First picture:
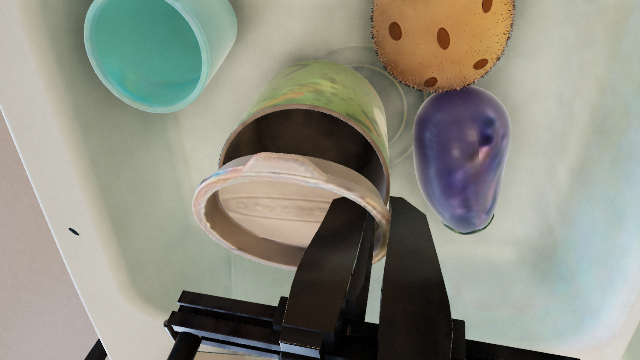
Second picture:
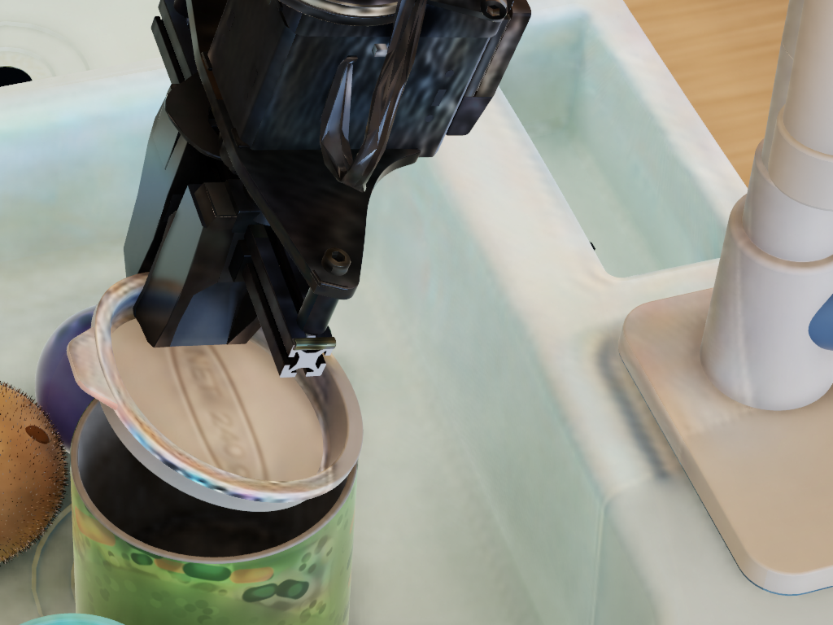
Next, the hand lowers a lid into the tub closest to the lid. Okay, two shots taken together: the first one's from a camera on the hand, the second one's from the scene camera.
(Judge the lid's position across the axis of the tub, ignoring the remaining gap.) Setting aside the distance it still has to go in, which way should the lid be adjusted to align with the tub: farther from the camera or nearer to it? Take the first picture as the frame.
Farther
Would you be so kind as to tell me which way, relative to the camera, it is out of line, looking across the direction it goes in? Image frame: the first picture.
Toward the camera
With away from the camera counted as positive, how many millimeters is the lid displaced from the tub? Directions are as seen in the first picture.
-1.3 mm
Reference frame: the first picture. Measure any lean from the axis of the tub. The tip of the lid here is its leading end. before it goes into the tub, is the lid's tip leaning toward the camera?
yes
